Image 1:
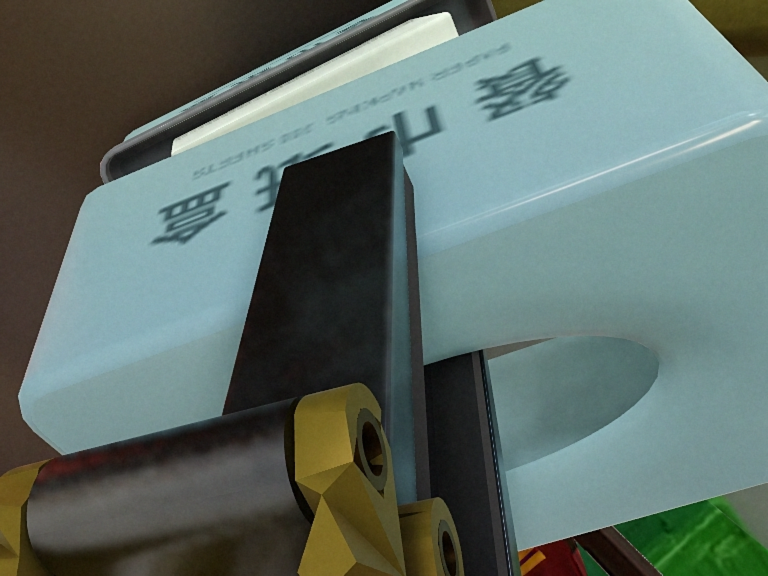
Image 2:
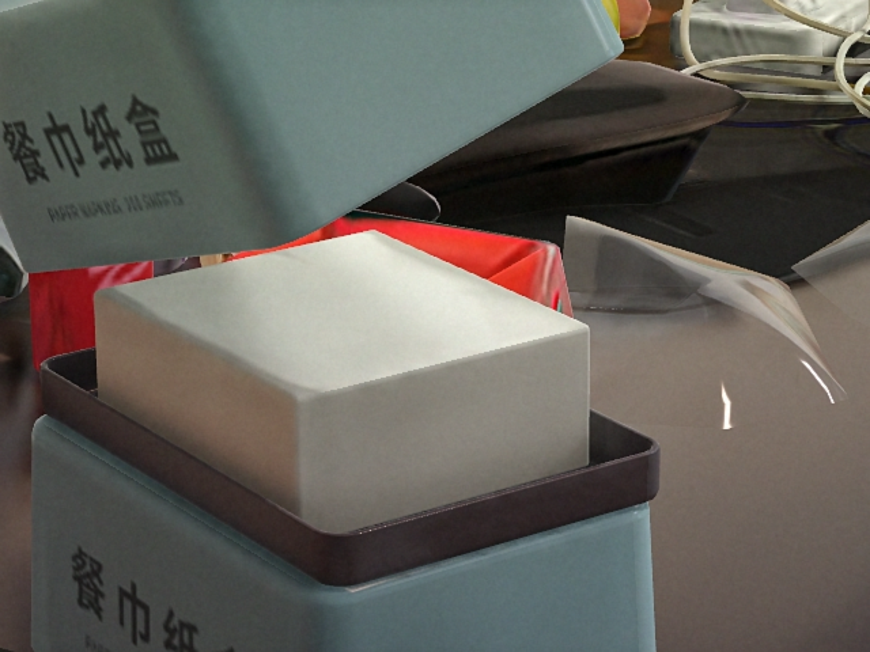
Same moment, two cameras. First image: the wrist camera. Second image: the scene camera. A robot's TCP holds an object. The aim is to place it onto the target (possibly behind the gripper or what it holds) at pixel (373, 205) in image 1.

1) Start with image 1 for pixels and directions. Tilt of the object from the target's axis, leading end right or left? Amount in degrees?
9.3 deg right

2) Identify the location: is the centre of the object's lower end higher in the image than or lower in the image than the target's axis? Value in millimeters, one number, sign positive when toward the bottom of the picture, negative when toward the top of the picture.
7

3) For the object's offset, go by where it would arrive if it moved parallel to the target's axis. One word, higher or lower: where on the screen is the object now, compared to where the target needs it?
lower

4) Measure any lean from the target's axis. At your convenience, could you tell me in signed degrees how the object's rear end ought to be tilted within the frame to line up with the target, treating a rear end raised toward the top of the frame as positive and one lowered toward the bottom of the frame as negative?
+22.5°

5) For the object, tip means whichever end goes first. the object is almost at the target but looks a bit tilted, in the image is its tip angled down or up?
its tip is angled up.
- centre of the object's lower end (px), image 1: (417, 251)
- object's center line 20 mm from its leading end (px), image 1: (426, 295)
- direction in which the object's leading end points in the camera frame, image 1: [-0.08, -0.64, 0.76]
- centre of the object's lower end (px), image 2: (311, 165)
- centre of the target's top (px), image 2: (337, 306)
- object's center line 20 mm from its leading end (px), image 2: (279, 95)
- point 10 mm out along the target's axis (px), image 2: (337, 270)
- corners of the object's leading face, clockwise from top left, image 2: (12, 275), (330, 99), (643, 42), (287, 248)
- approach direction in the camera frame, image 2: [0.01, 0.94, 0.34]
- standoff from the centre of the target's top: 40 mm
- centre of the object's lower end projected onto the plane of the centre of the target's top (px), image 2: (314, 311)
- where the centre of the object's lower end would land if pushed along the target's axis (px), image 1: (381, 223)

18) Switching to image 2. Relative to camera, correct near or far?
Far
